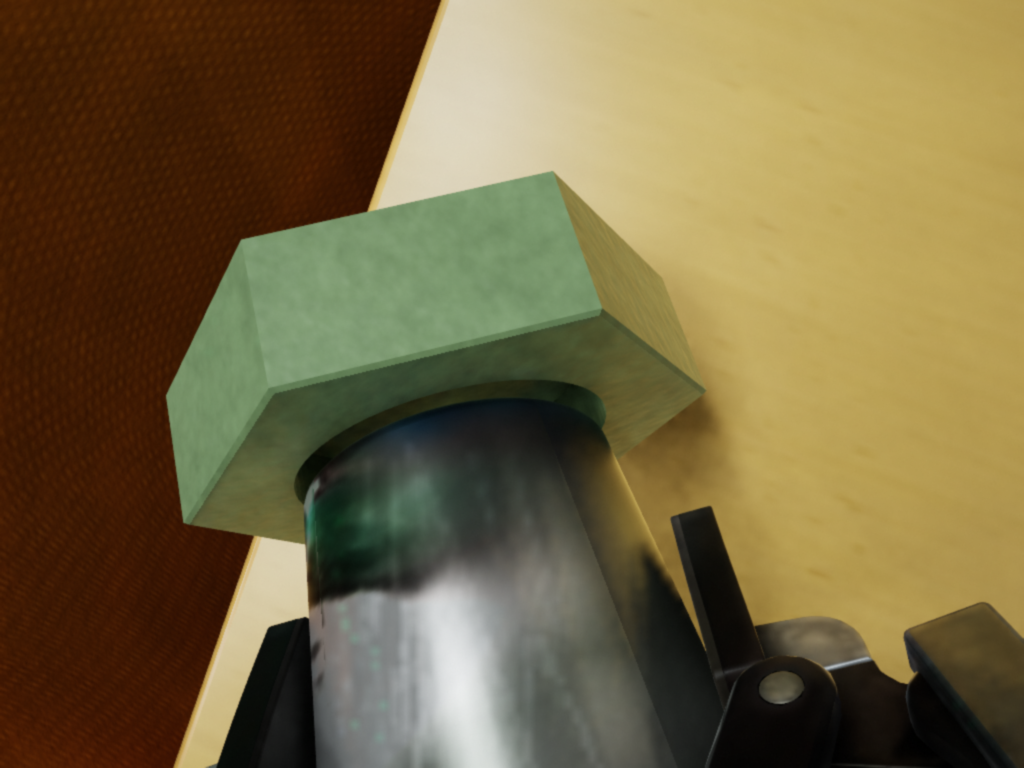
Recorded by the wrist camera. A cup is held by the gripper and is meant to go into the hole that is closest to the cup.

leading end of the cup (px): (455, 472)
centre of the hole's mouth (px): (454, 457)
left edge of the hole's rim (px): (298, 499)
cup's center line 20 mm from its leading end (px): (482, 579)
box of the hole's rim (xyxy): [295, 379, 605, 519]
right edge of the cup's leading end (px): (600, 434)
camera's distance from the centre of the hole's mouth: 17.4 cm
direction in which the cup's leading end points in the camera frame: [-0.25, -0.84, 0.49]
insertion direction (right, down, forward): [-0.26, -0.87, 0.41]
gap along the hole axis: 2.9 mm
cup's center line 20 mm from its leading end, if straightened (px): (484, 581)
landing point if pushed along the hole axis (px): (451, 457)
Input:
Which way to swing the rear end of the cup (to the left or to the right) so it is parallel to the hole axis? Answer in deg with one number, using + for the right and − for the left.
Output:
1
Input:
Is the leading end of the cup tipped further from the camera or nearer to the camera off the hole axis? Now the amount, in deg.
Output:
5° further
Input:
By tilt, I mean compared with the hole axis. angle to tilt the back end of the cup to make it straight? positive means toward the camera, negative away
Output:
-5°
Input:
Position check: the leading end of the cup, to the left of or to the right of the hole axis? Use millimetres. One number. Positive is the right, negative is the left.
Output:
-0.4
